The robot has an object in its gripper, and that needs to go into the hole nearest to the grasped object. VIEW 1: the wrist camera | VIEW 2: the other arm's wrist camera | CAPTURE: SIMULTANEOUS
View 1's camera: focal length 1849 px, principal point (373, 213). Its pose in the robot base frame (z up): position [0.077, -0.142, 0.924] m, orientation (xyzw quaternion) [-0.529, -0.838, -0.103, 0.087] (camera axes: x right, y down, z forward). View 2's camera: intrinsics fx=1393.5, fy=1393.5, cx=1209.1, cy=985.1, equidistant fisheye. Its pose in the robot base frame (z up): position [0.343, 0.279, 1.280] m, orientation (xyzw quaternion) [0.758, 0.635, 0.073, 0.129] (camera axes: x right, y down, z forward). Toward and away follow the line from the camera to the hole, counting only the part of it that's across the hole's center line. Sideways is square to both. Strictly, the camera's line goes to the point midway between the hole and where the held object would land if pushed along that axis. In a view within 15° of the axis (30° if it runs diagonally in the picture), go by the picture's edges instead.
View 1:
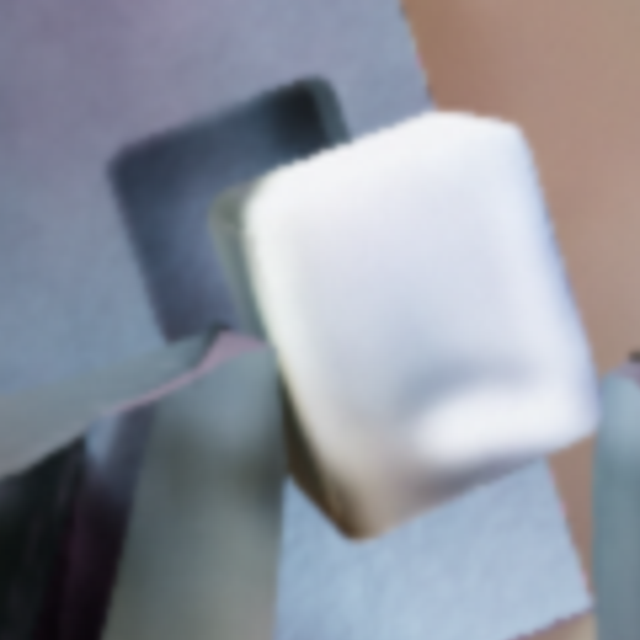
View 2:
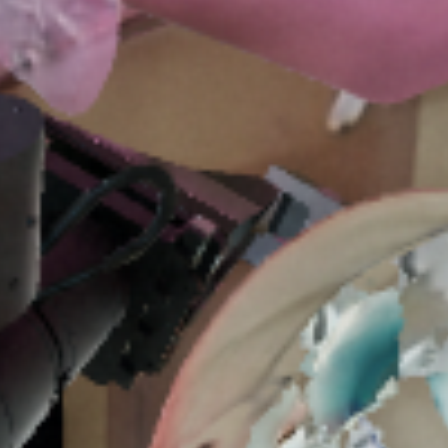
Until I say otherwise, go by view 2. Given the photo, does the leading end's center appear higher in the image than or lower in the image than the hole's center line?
higher

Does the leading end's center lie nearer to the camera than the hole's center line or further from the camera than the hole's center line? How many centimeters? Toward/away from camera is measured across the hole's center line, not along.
0.32 cm nearer

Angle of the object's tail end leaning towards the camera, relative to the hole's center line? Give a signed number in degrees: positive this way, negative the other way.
0

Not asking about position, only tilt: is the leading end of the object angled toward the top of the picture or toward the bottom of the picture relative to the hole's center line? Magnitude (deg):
0°

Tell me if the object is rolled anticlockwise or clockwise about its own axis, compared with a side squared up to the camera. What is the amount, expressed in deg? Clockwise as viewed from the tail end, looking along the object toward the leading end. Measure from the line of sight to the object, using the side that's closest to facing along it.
Can't tell exactly from this view: somewhere between 18° clockwise and 13° anticlockwise. I'd look again from closer, or from another side.
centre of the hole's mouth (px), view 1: (259, 243)
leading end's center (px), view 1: (375, 300)
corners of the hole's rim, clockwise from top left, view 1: (96, 151), (328, 70), (414, 330), (189, 416)
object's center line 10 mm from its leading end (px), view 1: (414, 320)
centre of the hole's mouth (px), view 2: (287, 219)
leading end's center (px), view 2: (259, 207)
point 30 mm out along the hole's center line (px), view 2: (245, 208)
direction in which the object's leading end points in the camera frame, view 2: [0.06, -0.30, 0.95]
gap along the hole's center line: 2.47 cm
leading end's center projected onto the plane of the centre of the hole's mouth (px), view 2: (293, 216)
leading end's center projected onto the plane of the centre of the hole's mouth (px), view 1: (299, 262)

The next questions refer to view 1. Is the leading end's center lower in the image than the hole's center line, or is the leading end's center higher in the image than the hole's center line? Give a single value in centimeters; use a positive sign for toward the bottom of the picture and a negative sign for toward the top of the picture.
0.17

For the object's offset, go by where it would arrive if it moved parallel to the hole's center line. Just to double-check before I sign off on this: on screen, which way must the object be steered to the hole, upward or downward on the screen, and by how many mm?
Upward, 1.7 mm
